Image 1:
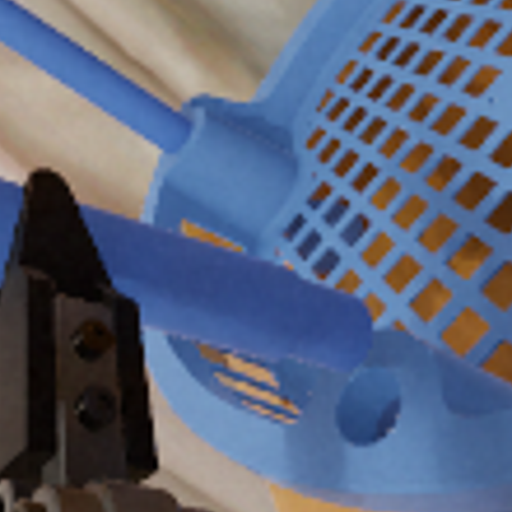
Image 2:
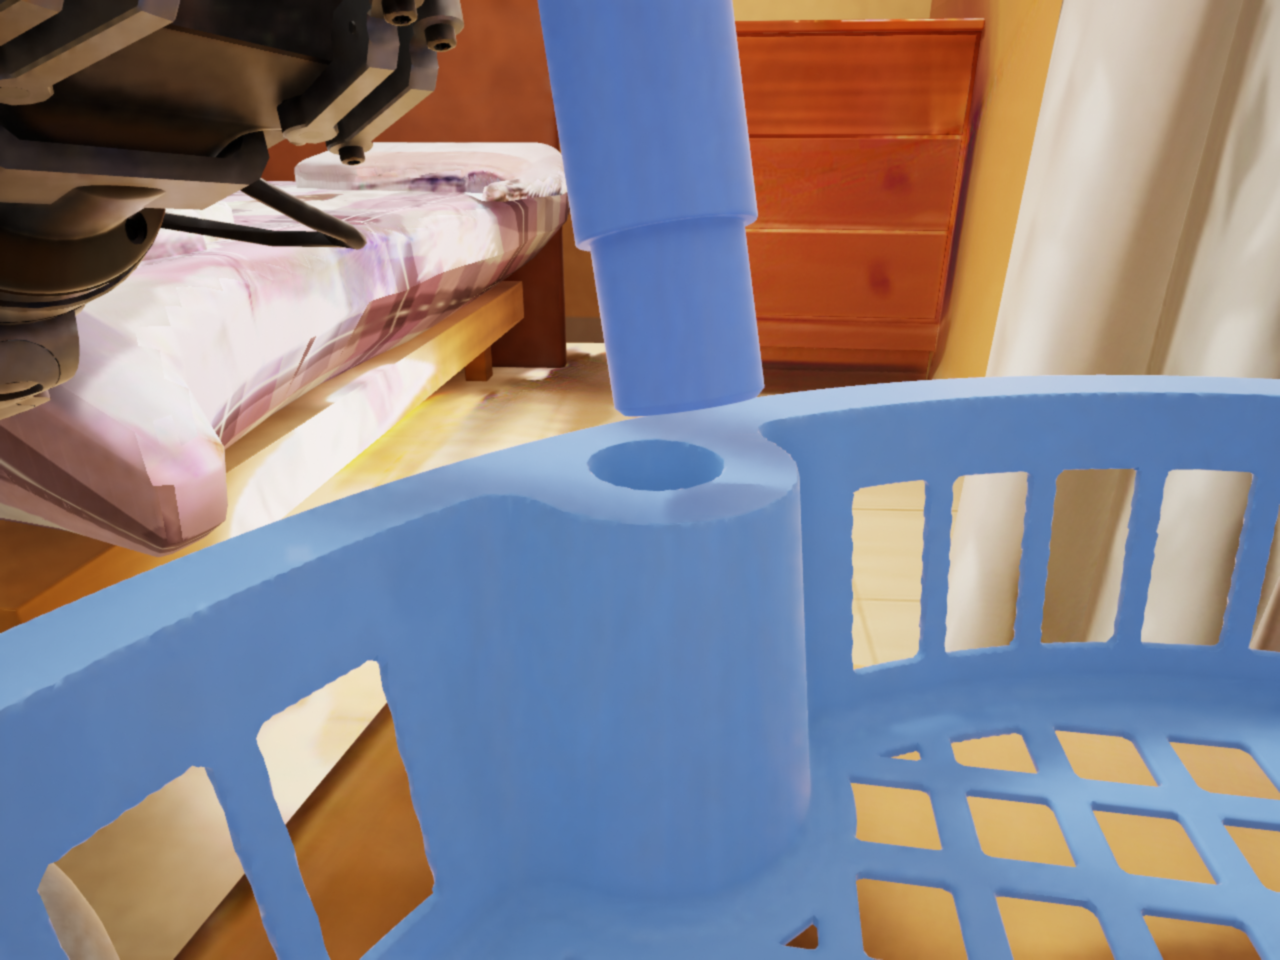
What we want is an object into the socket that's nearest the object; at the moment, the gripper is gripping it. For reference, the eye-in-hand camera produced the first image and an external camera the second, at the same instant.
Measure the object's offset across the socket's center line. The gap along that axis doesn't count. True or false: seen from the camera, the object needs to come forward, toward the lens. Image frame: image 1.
True
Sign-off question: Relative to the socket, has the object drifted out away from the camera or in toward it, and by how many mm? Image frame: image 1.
Out away from the camera, 2.4 mm
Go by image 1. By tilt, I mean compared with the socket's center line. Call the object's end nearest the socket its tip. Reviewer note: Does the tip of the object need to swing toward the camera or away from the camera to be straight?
The tip needs to swing 7° toward the camera.
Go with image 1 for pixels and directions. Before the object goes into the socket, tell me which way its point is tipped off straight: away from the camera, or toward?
Away
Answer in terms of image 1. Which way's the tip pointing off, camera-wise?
Away from the camera.
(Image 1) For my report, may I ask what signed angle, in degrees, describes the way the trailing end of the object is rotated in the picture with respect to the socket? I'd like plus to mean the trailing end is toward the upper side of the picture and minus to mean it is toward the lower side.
-14°
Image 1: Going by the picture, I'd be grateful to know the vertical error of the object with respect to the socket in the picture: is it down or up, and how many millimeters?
Up, 11.6 mm
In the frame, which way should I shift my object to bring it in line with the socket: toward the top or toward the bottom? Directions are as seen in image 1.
bottom
